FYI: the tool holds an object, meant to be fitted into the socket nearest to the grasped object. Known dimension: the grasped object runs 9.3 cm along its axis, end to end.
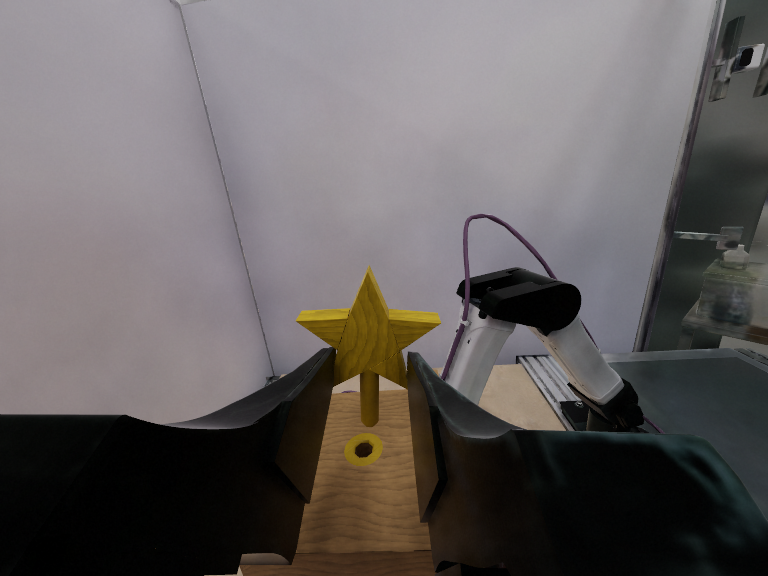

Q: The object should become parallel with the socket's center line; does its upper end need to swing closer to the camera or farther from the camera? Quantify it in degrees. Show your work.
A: If it were straight, the object would be seen about 47° from end-on
It's seen about 43° from end-on
Its upper end leans 47 - 43 = 4° closer to the camera, so its bottom points farther from the camera
Answer: farther, 4°
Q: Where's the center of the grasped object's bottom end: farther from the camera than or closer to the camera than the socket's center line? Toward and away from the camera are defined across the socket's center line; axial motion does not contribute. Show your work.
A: Bottom at (370, 421), socket at (363, 448)
Gap along the axis ≈ 26.0 mm
Pushed straight in, it lands at (374, 456)
Its miss has a component of 9.9 px closer to the camera
Scale that way ≈ 1.38 px/mm
Offset = 9.9 / 1.38 = 7.2 mm
Answer: closer
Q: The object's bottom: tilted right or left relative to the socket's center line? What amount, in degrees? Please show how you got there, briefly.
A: Bottom at (370, 421)
50 mm back along its center line: (369, 348)
If it were straight, that would be at (359, 344)
The difference has a component of 9.1 px right
At about 1.96 px/mm, that's 9.1 / 1.96 = 4.6 mm
Its upper end leans asin(4.6 / 50) = 5° that way, so its bottom points left
Answer: left, 5°
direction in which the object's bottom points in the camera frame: [-0.01, 0.93, 0.38]
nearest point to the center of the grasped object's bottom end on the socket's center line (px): (358, 415)
